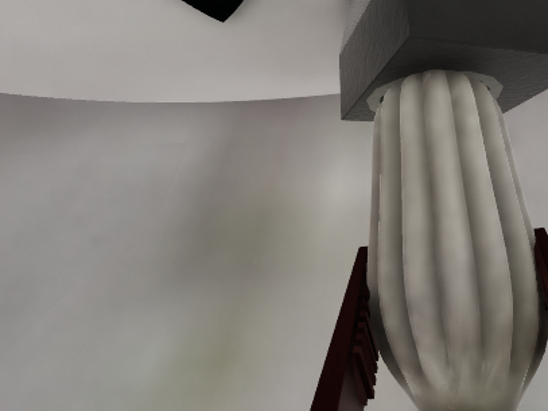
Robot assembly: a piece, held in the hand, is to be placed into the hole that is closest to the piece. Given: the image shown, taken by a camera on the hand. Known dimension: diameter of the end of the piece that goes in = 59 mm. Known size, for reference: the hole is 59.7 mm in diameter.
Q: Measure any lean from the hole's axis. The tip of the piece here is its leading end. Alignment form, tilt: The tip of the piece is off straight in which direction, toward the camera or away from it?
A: The tip is off straight by 19° away from the camera.

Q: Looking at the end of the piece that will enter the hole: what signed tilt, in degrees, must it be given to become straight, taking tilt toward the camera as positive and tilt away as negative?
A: 19°

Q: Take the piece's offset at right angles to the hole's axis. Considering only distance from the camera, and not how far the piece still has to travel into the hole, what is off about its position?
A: It is too close to the camera

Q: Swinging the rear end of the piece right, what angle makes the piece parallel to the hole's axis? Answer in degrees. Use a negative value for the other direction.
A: 0
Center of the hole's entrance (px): (434, 98)
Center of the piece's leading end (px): (434, 100)
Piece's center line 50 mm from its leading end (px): (445, 198)
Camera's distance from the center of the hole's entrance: 22.9 cm
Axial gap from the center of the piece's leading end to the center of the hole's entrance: 9.6 mm
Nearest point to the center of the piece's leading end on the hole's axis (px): (436, 115)
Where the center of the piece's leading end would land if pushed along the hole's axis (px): (432, 81)
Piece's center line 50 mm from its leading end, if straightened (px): (447, 209)
